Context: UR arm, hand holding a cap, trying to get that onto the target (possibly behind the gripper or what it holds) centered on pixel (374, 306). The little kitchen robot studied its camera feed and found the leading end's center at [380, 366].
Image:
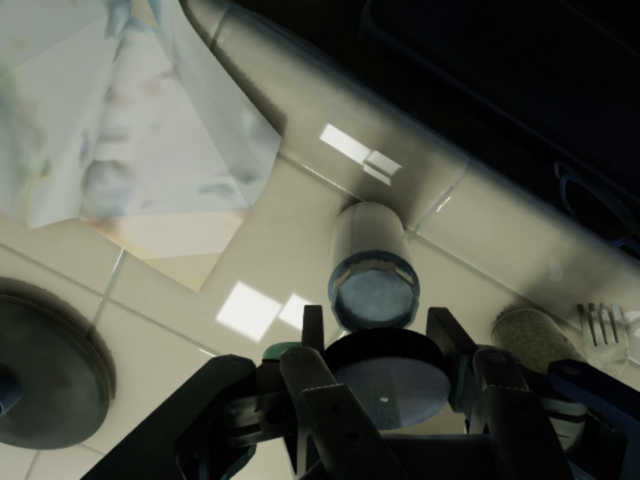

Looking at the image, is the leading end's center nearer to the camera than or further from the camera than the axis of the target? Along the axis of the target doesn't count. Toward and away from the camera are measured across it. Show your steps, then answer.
Leading end at [380, 366], target at [374, 306]
Gap along the axis ≈ 38.5 mm
Pushed straight on, it lands at [374, 307]
Its miss has a component of 1.5 px further from the camera
Scale that way ≈ 1.95 px/mm
Offset = 1.5 / 1.95 = 0.8 mm
Answer: Further

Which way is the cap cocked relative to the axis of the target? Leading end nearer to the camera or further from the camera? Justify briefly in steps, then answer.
Leading end at [380, 366]
10 mm back along its center line: [383, 392]
If it were straight, that would be at [382, 387]
The difference has a component of 6.3 px further from the camera
At about 2.33 px/mm, that's 6.3 / 2.33 = 2.7 mm
Its rear end leans asin(2.7 / 10) = 16° that way, so its leading end points nearer to the camera
Answer: Nearer

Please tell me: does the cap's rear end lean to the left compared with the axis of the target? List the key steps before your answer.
Leading end at [380, 366]
10 mm back along its center line: [383, 392]
If it were straight, that would be at [382, 387]
The difference has a component of 0.9 px to the right
At about 3.01 px/mm, that's 0.9 / 3.01 = 0.3 mm
Its rear end leans asin(0.3 / 10) = 2° that way, so its leading end points to the left
Answer: No
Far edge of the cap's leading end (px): [382, 400]
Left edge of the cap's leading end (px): [318, 372]
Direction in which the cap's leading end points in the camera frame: [0.00, -0.63, 0.78]
